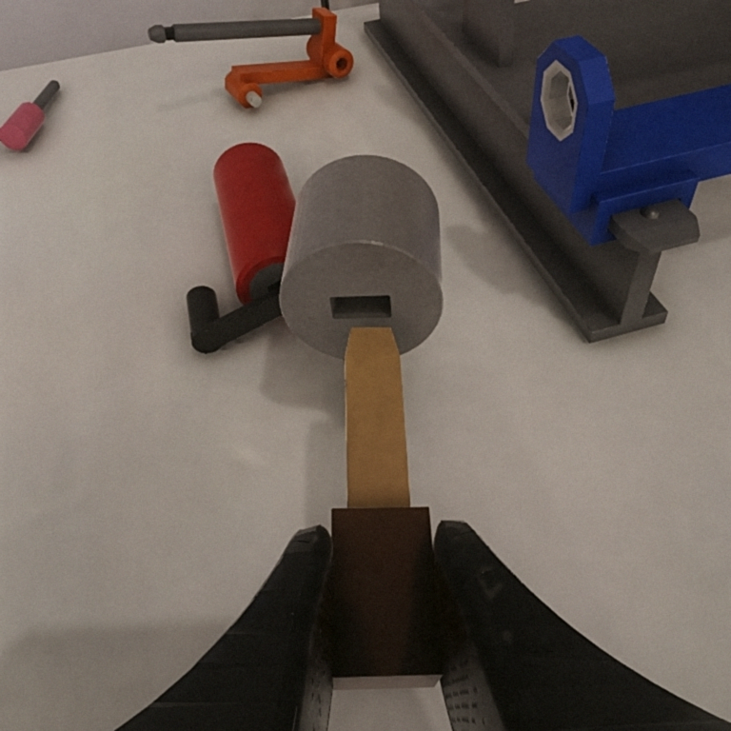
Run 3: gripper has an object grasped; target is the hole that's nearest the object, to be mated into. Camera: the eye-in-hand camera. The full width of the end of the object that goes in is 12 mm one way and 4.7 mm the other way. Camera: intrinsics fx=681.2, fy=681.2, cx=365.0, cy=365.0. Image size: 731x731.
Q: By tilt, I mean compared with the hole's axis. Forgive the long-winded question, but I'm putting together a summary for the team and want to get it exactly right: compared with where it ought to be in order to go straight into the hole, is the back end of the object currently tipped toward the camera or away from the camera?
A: Away
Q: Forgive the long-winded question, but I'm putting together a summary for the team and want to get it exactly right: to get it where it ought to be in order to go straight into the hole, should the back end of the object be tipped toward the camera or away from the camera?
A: Toward
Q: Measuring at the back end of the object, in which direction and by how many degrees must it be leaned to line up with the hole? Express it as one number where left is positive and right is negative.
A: +4°
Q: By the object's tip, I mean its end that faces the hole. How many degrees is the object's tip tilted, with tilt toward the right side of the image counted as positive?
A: -4°
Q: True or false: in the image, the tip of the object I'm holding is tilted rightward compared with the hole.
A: False
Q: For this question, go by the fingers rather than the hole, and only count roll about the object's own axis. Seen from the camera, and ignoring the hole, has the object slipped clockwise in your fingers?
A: Yes
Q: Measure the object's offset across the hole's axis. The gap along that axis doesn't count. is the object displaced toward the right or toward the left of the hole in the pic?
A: toward the right
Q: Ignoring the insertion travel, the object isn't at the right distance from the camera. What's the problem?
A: It's too close to the camera.
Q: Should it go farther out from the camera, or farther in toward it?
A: Farther out from the camera, 5 mm.
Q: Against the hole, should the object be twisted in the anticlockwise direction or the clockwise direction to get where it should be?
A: anticlockwise
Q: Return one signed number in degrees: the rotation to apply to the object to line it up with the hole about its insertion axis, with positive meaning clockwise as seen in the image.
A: -6
